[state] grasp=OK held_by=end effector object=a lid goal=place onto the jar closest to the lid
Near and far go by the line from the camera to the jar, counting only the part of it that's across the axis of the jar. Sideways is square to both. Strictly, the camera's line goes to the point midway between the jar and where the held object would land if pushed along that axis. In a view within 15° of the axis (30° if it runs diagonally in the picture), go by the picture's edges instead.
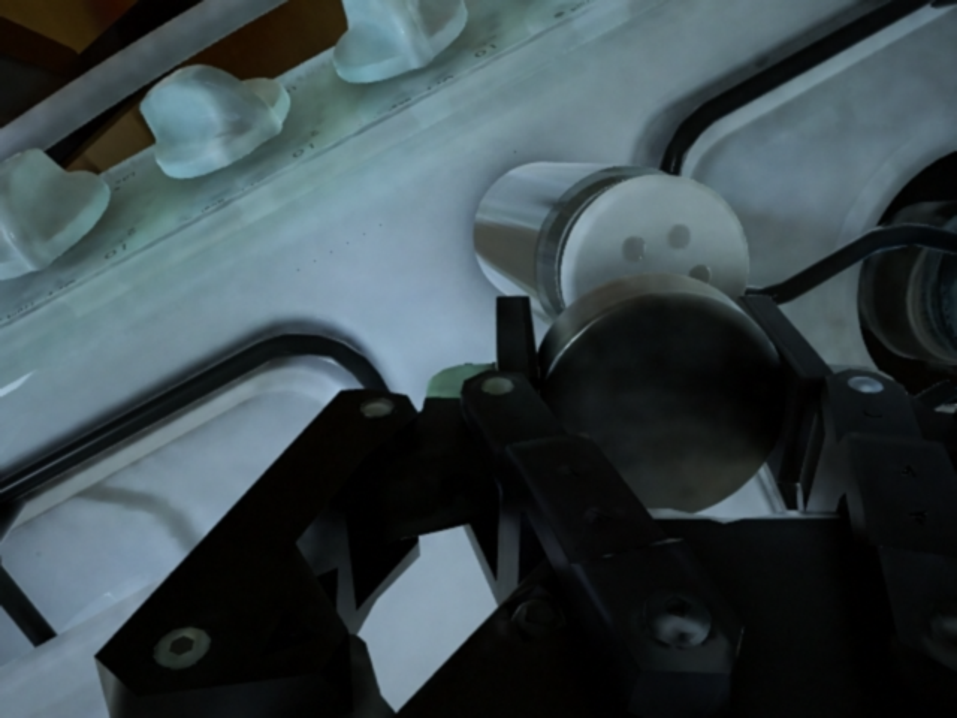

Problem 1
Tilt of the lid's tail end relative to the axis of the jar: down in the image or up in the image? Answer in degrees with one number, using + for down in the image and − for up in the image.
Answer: +11
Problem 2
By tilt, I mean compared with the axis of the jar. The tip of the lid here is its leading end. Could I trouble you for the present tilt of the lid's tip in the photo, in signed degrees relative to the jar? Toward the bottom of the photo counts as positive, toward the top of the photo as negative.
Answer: -11°
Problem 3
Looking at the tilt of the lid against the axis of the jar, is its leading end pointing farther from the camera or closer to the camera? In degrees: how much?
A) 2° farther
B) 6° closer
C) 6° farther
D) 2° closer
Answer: C
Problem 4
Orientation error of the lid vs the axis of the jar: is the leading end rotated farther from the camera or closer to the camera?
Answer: Farther
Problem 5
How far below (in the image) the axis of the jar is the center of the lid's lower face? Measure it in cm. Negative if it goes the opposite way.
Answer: +2.00
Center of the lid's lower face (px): [645, 383]
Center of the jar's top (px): [661, 275]
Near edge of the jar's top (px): [580, 231]
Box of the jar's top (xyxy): [568, 175, 750, 368]
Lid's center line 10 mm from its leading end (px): [657, 405]
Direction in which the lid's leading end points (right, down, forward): [-0.01, -0.36, 0.93]
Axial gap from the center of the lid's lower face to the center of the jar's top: 1.39 cm
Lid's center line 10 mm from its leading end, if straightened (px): [667, 398]
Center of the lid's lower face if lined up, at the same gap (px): [692, 286]
